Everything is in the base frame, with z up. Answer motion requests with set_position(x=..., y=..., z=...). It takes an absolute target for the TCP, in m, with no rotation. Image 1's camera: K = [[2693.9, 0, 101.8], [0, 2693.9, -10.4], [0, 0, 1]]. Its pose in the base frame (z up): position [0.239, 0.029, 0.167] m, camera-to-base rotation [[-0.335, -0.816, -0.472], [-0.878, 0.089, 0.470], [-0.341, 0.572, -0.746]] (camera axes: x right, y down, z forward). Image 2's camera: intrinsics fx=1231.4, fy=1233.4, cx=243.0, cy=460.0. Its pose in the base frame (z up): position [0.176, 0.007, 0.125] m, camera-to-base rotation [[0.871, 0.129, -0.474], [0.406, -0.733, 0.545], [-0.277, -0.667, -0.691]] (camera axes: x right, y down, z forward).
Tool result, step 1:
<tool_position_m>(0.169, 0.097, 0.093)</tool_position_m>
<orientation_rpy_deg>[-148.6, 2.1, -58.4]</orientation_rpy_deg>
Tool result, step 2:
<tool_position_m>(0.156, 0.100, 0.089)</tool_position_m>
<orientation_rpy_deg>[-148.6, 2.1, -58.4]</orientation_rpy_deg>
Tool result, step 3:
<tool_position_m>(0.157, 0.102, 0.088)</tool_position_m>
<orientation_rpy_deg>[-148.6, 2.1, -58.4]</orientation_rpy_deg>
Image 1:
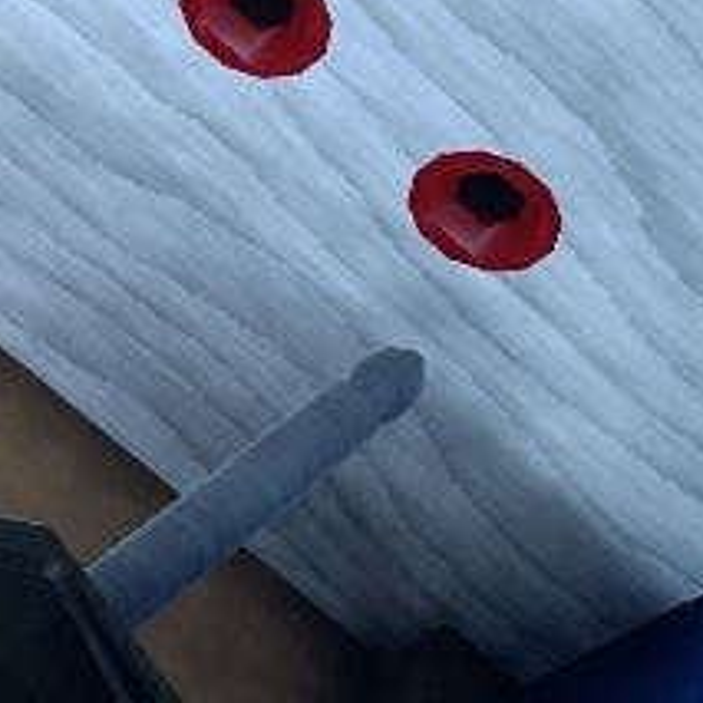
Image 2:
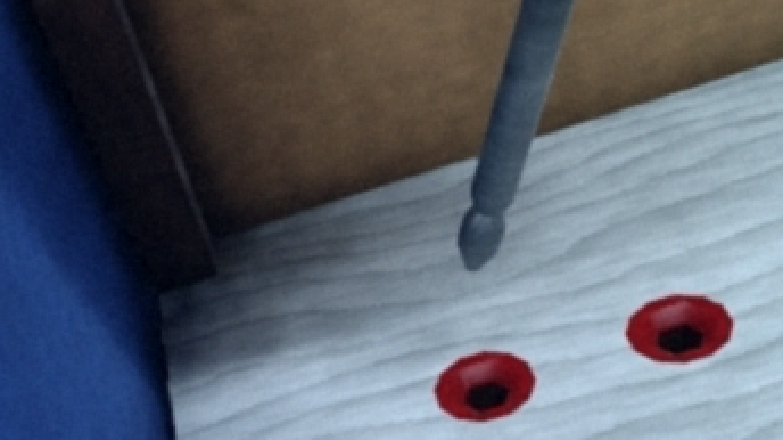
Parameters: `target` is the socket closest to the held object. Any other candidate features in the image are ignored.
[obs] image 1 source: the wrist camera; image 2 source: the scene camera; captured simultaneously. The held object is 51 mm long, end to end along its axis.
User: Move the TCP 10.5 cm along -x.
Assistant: set_position(x=0.052, y=0.102, z=0.088)
